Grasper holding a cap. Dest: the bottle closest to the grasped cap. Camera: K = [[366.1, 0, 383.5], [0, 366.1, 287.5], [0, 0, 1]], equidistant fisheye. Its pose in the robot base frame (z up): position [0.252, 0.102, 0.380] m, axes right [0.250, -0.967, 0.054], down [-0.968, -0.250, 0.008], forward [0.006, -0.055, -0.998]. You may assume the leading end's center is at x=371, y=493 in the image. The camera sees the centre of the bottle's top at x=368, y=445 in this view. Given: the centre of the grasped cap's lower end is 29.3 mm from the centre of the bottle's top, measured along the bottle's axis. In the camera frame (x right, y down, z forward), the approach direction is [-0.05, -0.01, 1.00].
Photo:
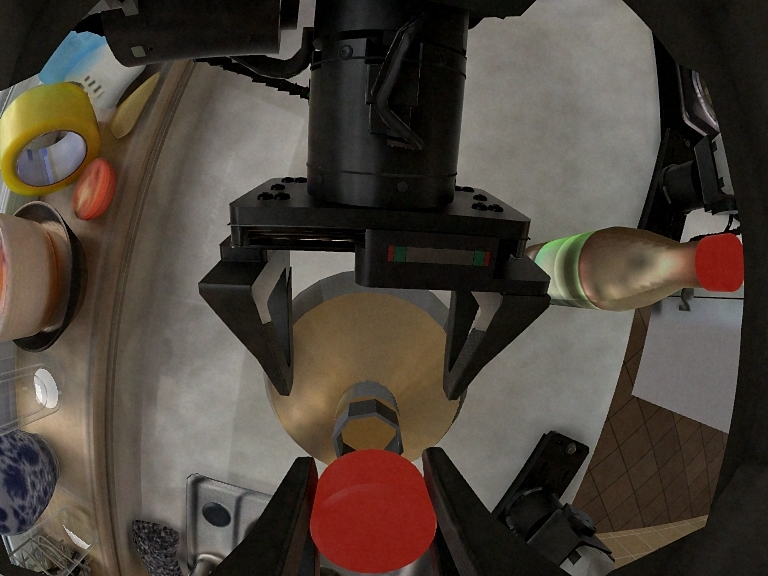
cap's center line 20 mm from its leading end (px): x=373, y=534
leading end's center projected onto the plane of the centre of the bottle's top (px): x=369, y=451
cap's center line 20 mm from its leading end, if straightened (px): x=373, y=533

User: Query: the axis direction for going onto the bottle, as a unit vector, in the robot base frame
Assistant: [0.00, 0.00, -1.00]

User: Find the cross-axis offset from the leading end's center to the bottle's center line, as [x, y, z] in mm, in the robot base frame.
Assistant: [2.3, 1.0, 0.0]

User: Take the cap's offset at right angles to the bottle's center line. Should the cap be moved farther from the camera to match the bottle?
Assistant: No

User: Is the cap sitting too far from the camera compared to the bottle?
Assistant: Yes
